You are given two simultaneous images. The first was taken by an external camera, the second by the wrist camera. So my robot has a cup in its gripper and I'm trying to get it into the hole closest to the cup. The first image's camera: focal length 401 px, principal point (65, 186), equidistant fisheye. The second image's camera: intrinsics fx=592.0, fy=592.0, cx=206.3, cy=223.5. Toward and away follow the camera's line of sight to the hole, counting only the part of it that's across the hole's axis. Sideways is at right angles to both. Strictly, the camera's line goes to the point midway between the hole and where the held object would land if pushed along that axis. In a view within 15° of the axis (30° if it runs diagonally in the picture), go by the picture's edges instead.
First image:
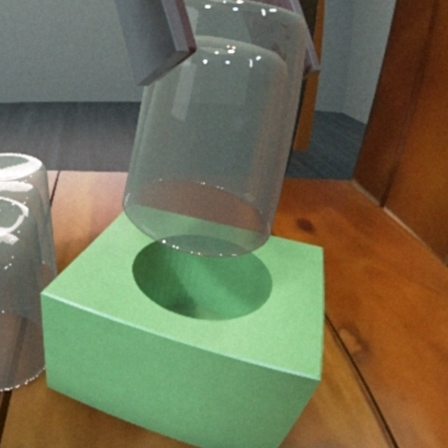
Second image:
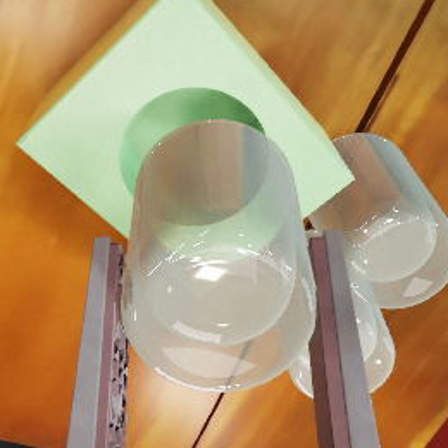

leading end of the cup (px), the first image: (197, 213)
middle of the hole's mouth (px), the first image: (203, 271)
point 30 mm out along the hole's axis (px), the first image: (217, 194)
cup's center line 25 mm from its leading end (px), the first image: (213, 140)
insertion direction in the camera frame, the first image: [0.02, 0.91, 0.41]
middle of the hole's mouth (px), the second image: (194, 160)
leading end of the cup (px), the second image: (215, 196)
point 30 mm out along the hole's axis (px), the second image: (198, 201)
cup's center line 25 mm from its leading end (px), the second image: (216, 233)
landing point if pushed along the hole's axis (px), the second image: (210, 165)
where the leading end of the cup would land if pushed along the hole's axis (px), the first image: (187, 272)

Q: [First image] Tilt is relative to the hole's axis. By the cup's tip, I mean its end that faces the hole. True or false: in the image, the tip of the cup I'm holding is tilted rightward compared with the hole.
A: False

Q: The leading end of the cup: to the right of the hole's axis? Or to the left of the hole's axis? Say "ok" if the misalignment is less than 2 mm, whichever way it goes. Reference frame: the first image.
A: left

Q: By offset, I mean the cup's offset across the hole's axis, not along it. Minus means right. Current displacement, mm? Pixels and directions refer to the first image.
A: 5.5 mm
